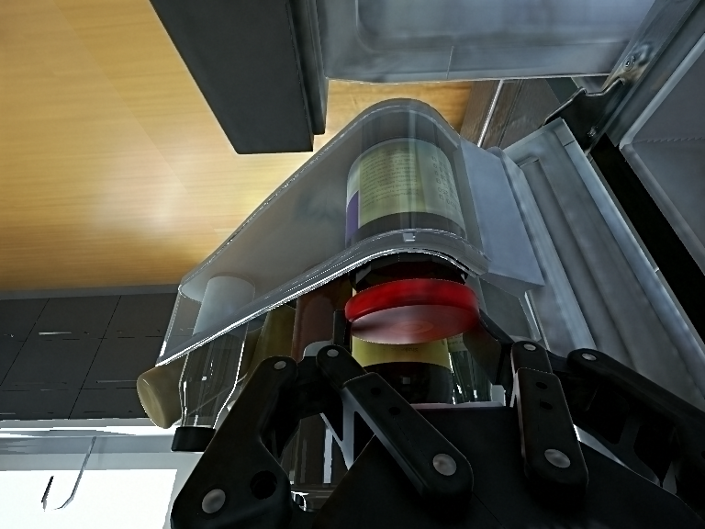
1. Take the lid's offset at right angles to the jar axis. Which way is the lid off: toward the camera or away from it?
Toward the camera, 4.7 mm.
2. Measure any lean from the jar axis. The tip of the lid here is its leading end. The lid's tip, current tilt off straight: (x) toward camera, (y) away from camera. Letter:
x
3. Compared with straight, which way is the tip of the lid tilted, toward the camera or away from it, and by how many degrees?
Toward the camera, 3°
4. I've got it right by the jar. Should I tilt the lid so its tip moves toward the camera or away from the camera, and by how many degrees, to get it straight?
Tip away from the camera, 3°
